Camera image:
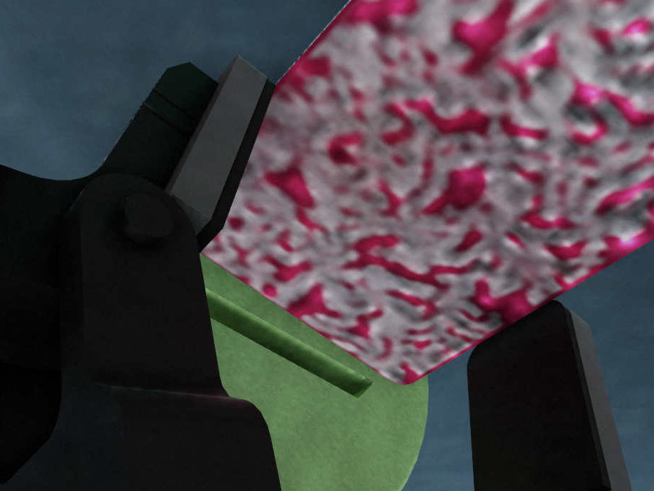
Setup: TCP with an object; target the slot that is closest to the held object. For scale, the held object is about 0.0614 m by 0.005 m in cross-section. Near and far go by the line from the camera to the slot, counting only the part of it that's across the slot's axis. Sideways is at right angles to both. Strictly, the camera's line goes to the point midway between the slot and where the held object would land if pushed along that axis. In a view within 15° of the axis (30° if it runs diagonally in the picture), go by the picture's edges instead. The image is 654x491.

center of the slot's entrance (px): (261, 332)
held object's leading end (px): (290, 310)
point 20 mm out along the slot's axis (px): (303, 297)
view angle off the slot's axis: 35°
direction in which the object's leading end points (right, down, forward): [-0.61, 0.55, 0.57]
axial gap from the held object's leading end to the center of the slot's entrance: 30 mm
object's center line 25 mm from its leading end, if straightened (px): (364, 251)
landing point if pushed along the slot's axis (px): (225, 362)
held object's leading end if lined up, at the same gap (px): (327, 278)

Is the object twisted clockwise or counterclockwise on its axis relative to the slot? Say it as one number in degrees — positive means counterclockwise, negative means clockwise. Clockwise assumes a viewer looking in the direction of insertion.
0

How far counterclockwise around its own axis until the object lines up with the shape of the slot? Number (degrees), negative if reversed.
0

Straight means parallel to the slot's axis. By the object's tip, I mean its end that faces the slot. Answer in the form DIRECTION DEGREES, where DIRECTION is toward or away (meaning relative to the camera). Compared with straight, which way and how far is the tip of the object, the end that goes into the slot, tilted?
toward 13

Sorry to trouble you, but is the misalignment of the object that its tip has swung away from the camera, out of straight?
No

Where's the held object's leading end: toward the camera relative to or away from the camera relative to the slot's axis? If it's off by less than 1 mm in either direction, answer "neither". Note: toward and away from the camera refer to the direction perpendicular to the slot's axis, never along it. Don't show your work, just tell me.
toward

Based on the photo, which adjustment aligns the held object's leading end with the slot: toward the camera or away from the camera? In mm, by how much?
12 mm away
